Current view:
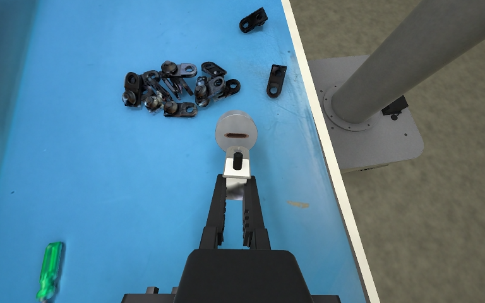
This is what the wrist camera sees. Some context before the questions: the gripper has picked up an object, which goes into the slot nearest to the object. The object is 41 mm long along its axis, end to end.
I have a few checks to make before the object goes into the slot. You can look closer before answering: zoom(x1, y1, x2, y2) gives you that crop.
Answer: zoom(190, 110, 290, 210)
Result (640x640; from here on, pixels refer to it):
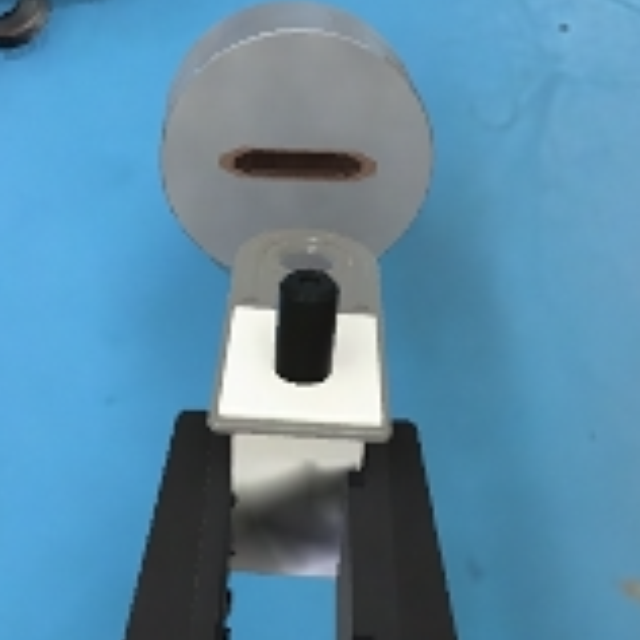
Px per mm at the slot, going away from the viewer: 6.4
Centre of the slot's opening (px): (298, 164)
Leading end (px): (308, 231)
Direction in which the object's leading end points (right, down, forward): [0.00, -0.49, 0.87]
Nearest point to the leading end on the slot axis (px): (309, 233)
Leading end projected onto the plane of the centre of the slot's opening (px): (297, 163)
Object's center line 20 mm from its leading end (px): (304, 315)
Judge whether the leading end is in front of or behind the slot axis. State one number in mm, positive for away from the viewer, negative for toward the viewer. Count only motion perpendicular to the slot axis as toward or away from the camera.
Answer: -0.3
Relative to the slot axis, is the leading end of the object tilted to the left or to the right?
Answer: Right
